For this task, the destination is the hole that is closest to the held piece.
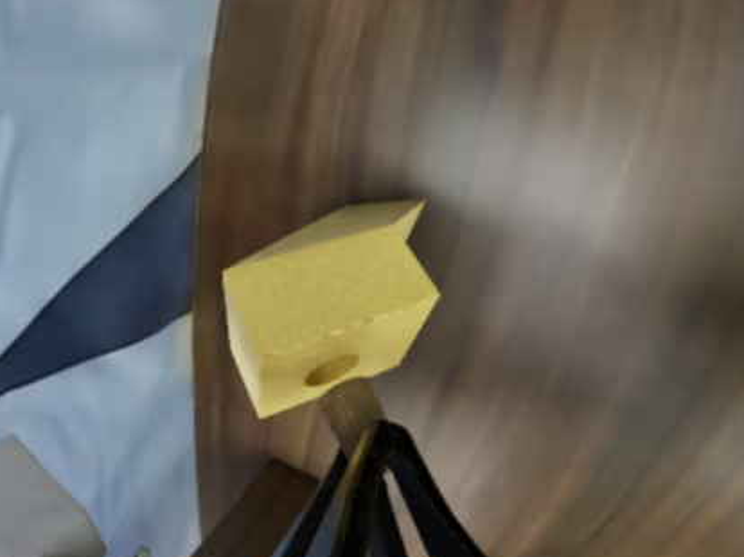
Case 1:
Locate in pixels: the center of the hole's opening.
(332,370)
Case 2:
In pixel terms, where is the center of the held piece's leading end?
(343,393)
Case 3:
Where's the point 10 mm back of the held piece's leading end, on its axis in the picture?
(355,417)
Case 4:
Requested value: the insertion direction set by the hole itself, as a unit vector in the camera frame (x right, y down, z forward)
[-0.42, -0.81, 0.41]
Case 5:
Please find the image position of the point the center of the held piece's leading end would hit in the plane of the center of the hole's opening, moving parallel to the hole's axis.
(326,360)
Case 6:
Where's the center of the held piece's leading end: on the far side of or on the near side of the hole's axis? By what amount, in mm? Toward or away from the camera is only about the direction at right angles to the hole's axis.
12.8 mm to the near side
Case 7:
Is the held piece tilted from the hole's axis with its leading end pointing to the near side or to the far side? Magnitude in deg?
5 deg to the far side
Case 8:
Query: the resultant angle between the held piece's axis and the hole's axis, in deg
5
